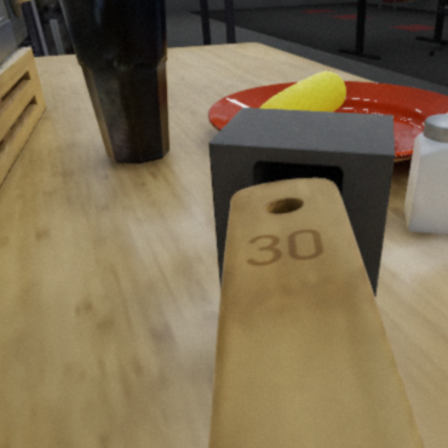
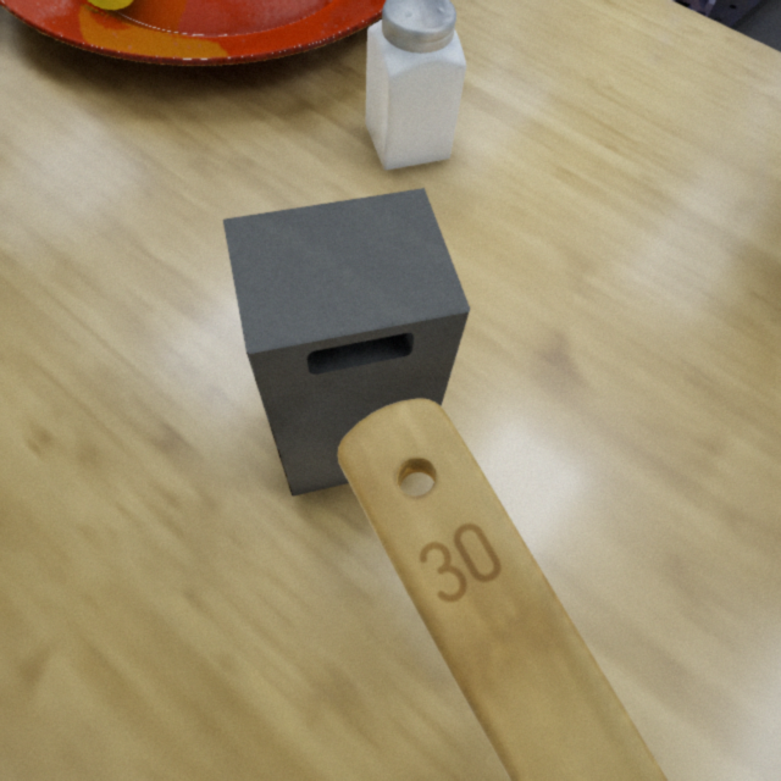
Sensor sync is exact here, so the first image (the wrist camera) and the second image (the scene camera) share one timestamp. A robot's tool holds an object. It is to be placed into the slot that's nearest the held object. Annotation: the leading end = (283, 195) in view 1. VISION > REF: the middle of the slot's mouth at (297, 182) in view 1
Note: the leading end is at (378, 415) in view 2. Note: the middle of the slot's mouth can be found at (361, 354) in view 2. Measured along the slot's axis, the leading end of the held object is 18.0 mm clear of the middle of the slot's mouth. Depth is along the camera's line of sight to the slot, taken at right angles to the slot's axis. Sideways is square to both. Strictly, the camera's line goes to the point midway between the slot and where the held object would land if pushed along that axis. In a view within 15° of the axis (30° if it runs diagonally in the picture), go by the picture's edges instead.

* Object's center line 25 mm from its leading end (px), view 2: (436, 517)
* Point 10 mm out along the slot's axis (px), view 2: (371, 391)
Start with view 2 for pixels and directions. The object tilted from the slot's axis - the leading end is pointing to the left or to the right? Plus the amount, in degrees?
12.9° left
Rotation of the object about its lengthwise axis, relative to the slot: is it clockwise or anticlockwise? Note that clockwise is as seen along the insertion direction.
Anticlockwise
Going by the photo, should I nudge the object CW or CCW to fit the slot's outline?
Nudge it 7.9° CW.
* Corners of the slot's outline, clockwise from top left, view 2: (306, 352), (415, 331), (411, 355), (309, 375)
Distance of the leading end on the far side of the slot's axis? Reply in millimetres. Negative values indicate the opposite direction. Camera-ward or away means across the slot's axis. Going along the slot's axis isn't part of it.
-4.0
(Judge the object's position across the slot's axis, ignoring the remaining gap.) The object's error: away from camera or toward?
Toward the camera.
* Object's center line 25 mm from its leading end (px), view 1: (289, 245)
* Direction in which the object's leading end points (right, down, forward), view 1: [-0.03, -0.50, 0.86]
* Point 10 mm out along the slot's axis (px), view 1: (291, 196)
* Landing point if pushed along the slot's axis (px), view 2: (359, 345)
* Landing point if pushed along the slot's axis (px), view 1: (295, 168)
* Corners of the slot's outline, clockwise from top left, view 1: (252, 160), (344, 166), (341, 203), (253, 196)
